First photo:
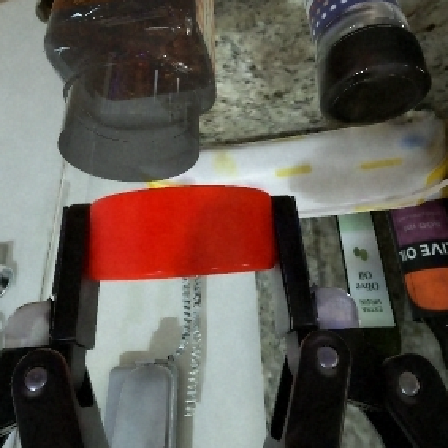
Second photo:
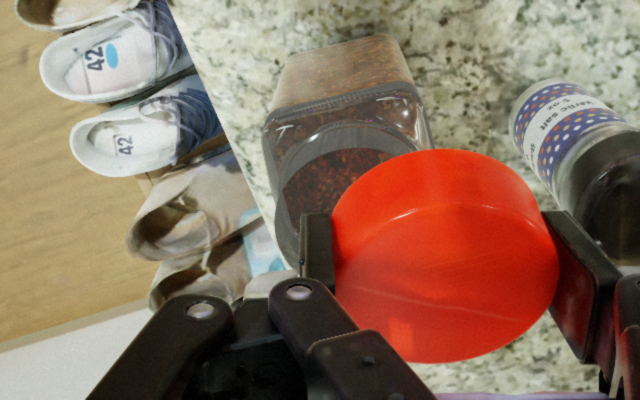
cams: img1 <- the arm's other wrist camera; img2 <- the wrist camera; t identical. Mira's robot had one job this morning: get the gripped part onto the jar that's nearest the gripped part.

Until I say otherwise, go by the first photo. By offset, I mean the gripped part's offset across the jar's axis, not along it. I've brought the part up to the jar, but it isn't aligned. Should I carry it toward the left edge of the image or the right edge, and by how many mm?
The left edge, 18.0 mm

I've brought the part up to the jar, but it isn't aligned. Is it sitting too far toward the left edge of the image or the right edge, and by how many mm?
The right edge, 18.0 mm

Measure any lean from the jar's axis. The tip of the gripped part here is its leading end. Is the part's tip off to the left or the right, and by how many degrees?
The left, 4°

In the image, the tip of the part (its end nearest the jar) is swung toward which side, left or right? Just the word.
left

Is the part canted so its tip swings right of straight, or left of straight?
Left

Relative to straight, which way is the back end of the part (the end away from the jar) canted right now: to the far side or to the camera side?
Far side

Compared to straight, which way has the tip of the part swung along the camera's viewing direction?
Toward the camera

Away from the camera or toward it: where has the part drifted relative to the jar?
Toward it
